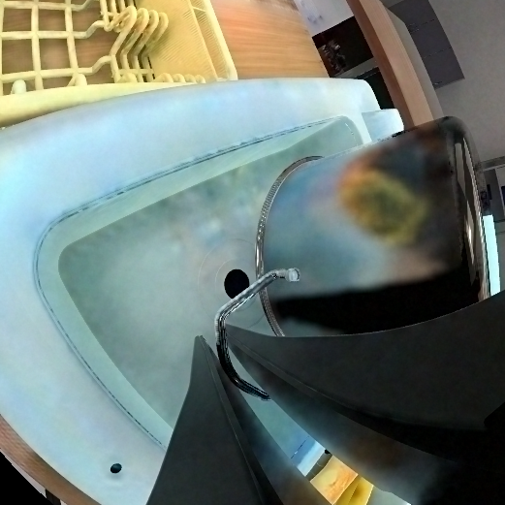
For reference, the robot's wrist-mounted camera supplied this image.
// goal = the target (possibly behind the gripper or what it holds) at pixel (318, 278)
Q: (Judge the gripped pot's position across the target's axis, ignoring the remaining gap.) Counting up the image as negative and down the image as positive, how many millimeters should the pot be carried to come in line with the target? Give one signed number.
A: +7 mm
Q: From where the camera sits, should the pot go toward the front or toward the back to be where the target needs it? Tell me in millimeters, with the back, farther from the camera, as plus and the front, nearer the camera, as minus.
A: -13 mm
